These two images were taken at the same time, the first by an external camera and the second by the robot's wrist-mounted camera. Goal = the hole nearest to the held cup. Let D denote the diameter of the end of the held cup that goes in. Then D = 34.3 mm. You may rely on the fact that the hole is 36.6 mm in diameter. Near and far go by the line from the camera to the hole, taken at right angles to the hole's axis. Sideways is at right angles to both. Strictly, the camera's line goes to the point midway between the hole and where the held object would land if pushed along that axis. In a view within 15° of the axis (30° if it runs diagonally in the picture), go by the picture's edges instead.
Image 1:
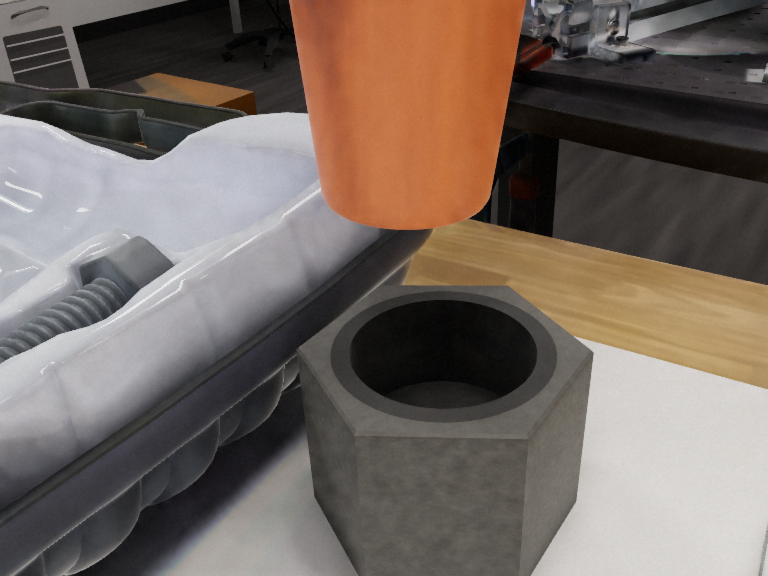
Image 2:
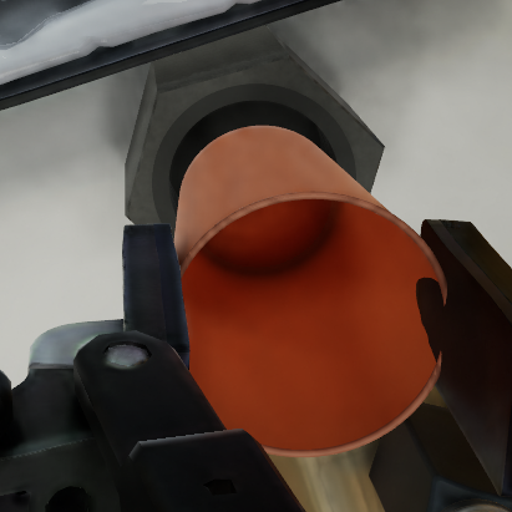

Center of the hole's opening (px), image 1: (442, 348)

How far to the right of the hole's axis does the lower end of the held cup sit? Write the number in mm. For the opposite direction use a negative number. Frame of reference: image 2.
-0.3
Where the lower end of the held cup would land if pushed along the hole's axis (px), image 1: (410, 340)
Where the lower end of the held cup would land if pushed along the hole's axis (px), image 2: (240, 154)
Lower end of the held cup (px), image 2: (258, 200)
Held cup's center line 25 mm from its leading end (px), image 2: (279, 253)
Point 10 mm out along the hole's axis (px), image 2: (259, 196)
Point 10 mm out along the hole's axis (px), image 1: (442, 304)
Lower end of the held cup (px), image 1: (405, 195)
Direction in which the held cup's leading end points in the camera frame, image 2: [0.04, -0.22, 0.97]

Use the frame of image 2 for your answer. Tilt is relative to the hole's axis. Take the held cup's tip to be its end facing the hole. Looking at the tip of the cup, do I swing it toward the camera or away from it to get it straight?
Away

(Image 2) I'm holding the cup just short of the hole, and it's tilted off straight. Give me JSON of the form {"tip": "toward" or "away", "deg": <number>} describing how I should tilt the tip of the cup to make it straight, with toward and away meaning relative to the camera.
{"tip": "away", "deg": 2}
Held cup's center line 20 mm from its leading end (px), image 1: (407, 82)

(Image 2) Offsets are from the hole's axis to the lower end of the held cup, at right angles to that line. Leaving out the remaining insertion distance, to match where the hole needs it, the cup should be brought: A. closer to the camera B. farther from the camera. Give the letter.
B

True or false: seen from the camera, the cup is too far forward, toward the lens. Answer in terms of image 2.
True
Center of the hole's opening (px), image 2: (253, 182)
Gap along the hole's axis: 31.2 mm

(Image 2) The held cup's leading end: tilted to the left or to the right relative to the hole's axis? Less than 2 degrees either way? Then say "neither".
neither

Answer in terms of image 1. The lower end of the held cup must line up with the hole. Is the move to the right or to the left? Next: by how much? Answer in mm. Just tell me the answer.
Right, 6.3 mm

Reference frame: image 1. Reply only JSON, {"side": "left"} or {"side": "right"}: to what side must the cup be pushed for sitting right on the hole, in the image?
{"side": "right"}
